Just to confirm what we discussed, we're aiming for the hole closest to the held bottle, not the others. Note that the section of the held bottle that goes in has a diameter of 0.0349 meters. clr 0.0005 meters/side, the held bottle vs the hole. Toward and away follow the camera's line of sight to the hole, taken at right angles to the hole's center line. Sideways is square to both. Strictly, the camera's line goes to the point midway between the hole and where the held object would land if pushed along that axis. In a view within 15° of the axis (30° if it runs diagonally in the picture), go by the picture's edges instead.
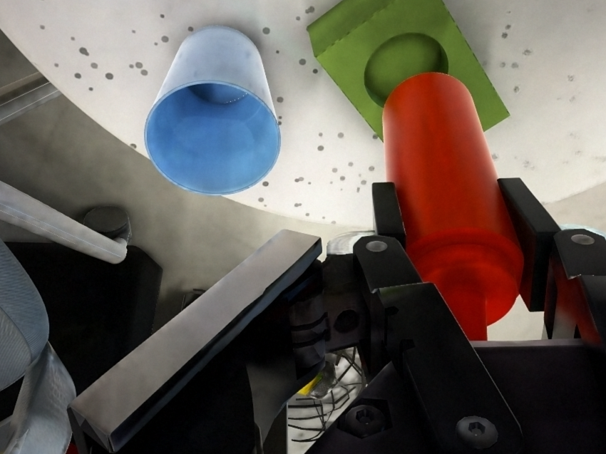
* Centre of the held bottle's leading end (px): (427,112)
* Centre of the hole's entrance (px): (406,73)
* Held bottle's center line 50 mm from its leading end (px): (452,189)
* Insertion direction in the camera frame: [-0.13, -0.59, 0.80]
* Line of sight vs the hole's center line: 28.8°
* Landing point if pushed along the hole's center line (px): (409,78)
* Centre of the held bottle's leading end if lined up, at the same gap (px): (423,107)
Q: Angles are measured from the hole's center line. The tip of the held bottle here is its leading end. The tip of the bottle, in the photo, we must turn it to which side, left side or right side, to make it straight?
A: left
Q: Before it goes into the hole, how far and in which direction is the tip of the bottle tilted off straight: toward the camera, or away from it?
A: 4.2° away from the camera
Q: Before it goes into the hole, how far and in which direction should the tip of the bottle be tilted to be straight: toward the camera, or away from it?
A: 4.2° toward the camera
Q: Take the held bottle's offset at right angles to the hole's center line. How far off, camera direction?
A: 3 mm too far from the camera.
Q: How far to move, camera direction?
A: 3 mm toward the camera.
